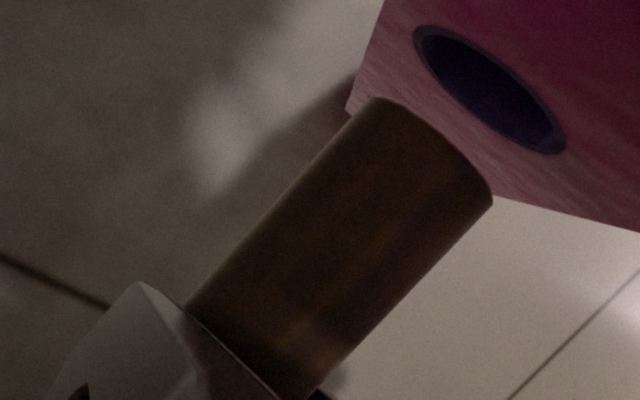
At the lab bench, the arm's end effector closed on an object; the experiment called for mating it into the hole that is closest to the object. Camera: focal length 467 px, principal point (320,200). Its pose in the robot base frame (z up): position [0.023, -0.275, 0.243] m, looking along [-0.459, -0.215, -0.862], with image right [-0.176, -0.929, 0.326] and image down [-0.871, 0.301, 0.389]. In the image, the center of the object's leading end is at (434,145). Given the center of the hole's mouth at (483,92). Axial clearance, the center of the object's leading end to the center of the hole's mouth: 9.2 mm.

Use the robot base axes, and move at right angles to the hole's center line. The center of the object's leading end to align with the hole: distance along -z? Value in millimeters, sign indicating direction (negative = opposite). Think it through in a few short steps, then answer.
Move right ≈ 0.2 mm, along [-0.66, -0.46, 0.59]
Move farther from the camera ≈ 2.5 mm, along [-0.48, -0.34, -0.81]
z: 0.2 × 0.59 + 2.5 × -0.81 = -1.9 mm
=> 1.9
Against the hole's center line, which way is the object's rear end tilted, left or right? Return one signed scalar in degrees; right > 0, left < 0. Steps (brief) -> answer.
Leading end at (434,145)
30 mm back along its center line: (267,325)
If it were straight, that would be at (271,327)
The difference has a component of 4.4 px left
At about 8.05 px/mm, that's 4.4 / 8.05 = 0.5 mm
Its rear end leans asin(0.5 / 30) = 1° that way, so its leading end points right
=> -1
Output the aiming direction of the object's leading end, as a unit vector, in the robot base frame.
[0.56, -0.83, 0.00]
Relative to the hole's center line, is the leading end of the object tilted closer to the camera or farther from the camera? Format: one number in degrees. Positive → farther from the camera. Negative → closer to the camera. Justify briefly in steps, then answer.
Leading end at (434,145)
30 mm back along its center line: (267,325)
If it were straight, that would be at (271,327)
The difference has a component of 1.0 px closer to the camera
At about 2.88 px/mm, that's 1.0 / 2.88 = 0.3 mm
Its rear end leans asin(0.3 / 30) = 1° that way, so its leading end points farther from the camera
=> 1
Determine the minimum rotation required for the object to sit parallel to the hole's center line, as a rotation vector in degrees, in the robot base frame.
[0, 0, 1]
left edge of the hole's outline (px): (421,41)
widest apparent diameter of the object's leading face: 164 px
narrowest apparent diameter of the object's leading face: 28 px
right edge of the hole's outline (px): (548,146)
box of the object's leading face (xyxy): [374, 89, 498, 200]
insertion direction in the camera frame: [0.66, -0.75, -0.09]
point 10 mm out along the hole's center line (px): (428,154)
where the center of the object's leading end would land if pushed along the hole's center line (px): (486,87)
